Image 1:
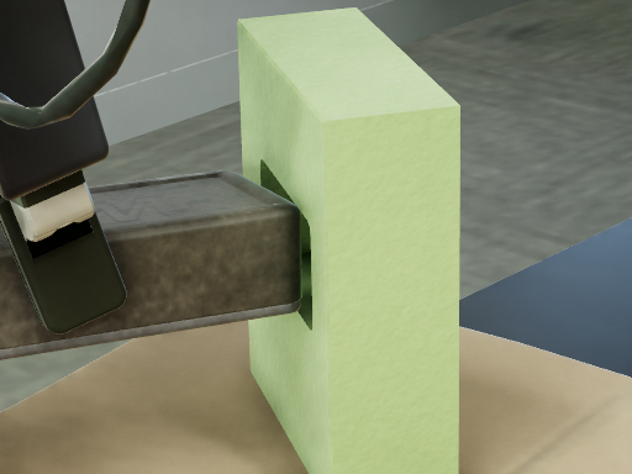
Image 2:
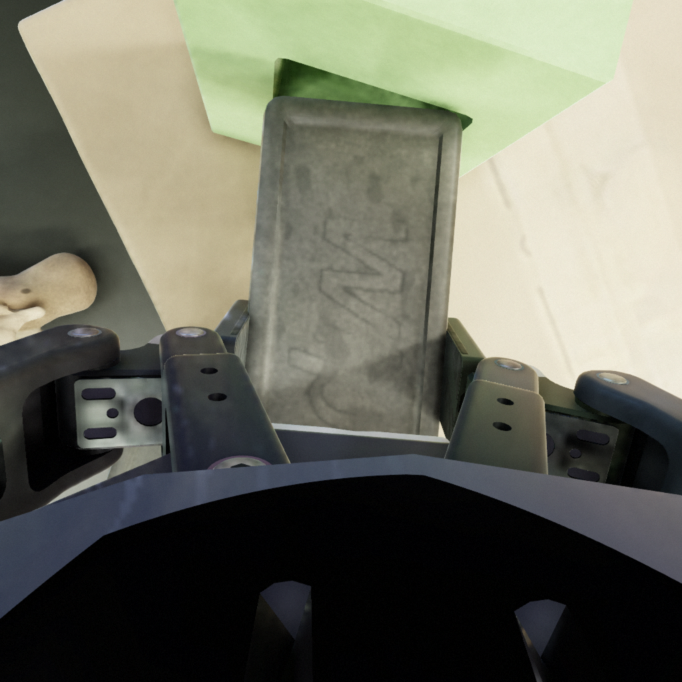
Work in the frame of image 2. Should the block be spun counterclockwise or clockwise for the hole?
Clockwise
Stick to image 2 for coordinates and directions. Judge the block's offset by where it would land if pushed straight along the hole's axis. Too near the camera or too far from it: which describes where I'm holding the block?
Too near the camera.
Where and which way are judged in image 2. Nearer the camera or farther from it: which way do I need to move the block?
Farther from it.
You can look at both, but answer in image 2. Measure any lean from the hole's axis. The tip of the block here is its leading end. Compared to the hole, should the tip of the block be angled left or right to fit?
Right.
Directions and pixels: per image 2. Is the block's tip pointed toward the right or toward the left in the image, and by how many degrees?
Toward the left, 9°
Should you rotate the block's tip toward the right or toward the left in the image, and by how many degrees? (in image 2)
Toward the right, 9°
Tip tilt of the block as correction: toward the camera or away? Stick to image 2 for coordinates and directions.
As correction, the tip should be tilted 2° toward the camera.
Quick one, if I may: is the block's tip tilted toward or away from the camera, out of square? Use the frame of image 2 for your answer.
Away
